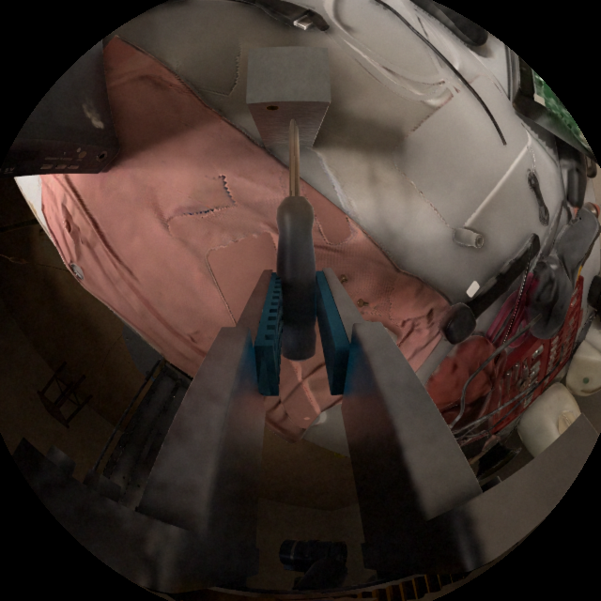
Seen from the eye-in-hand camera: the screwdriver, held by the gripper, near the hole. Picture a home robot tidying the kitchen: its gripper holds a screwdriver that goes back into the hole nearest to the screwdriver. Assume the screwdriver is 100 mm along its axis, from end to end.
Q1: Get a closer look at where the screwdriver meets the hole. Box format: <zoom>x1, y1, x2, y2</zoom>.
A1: <zoom>220, 90, 330, 200</zoom>
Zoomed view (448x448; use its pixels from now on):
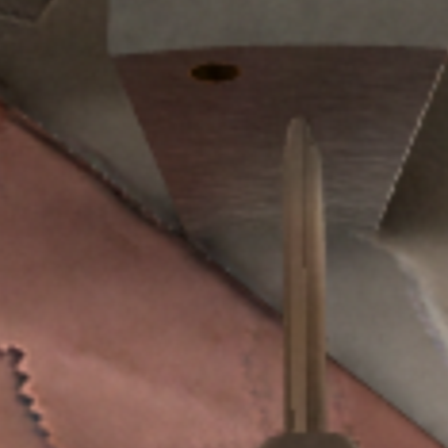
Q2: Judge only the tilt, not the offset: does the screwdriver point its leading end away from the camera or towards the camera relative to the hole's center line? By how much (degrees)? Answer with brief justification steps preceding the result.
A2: If it were straight, the screwdriver would be seen about 68° from end-on
It's seen about 57° from end-on
Its rear end leans 68 - 57 = 11° towards the camera, so its leading end points away from the camera
Answer: 11° away
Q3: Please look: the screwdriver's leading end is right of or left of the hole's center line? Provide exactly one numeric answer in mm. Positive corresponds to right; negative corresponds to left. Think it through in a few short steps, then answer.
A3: Leading end at (300, 118), hole at (215, 72)
Gap along the axis ≈ 2.2 mm
Pushed straight in, it lands at (300, 99)
Its miss has a component of 84.6 px right
Scale that way ≈ 10.42 px/mm
Offset = 84.6 / 10.42 = 8.1 mm
Answer: 8.1
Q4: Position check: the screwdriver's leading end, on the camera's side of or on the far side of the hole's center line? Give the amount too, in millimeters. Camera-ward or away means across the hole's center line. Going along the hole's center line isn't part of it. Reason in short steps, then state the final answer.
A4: Leading end at (300, 118), hole at (215, 72)
Gap along the axis ≈ 2.2 mm
Pushed straight in, it lands at (300, 99)
Its miss has a component of 29.1 px away from the camera
Scale that way ≈ 3.81 px/mm
Offset = 29.1 / 3.81 = 7.6 mm
Answer: 7.6 mm to the far side
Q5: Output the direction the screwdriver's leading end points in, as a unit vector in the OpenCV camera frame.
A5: [-0.03, -0.97, -0.22]
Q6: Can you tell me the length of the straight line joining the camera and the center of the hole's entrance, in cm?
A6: 9.6 cm
